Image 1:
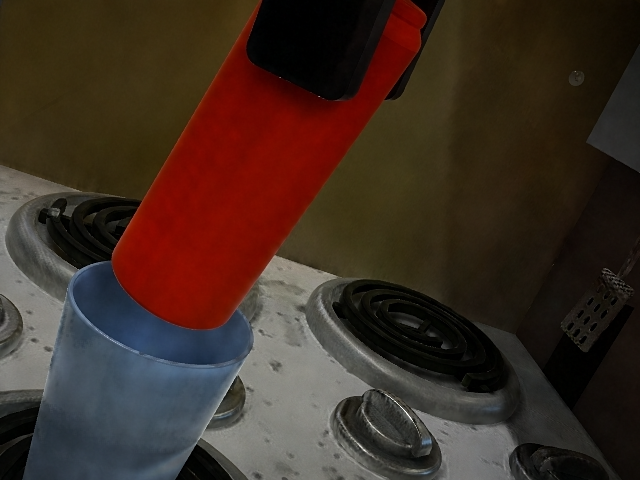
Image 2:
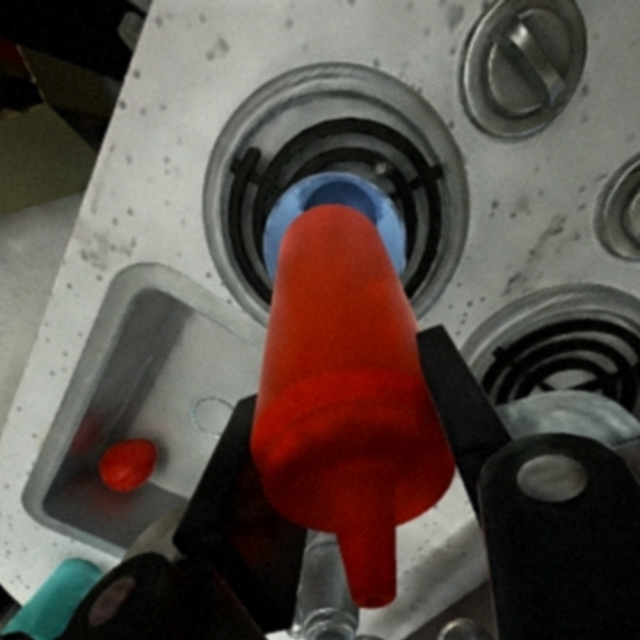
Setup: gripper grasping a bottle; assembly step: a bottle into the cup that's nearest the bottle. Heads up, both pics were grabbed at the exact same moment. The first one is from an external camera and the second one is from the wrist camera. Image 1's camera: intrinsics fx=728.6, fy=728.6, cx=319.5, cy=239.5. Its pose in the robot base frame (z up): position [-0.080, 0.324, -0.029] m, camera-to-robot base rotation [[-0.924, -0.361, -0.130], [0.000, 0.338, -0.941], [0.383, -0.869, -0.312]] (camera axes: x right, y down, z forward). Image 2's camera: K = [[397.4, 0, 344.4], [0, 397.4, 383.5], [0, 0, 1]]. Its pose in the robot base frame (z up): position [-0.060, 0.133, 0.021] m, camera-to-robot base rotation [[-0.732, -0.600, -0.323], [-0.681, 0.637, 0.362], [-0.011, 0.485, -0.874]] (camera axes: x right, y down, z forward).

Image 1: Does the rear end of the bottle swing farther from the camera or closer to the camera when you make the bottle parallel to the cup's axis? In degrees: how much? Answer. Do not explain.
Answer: Farther, 5 degrees
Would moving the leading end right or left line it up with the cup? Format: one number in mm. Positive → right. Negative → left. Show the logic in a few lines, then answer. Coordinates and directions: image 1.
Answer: Leading end at [171, 286], cup at [164, 310]
Gap along the axis ≈ 7.1 mm
Pushed straight in, it lands at [162, 310]
Its miss has a component of 2.5 px left
Scale that way ≈ 4.0 px/mm
Offset = 2.5 / 4.0 = 0.6 mm
So: +0.6
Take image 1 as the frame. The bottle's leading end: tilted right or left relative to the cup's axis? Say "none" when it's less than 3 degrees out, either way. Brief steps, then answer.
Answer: Leading end at [171, 286]
50 mm back along its center line: [276, 123]
If it were straight, that would be at [241, 100]
The difference has a component of 40.6 px right
At about 4.44 px/mm, that's 40.6 / 4.44 = 9.1 mm
Its rear end leans asin(9.1 / 50) = 10° that way, so its leading end points left
So: Left
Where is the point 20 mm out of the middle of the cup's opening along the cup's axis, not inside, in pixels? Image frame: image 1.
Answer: [190, 241]
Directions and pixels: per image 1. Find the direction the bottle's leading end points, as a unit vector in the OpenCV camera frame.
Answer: [-0.55, 0.76, 0.35]
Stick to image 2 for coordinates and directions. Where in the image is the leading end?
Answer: [332, 257]
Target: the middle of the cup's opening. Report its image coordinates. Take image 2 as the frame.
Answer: [335, 253]
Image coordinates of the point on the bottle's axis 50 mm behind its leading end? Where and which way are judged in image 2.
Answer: [342, 345]
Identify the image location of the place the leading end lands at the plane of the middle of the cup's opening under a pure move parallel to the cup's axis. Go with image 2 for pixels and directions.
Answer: [332, 253]
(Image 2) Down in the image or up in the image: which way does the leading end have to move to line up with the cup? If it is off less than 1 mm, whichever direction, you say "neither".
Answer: neither
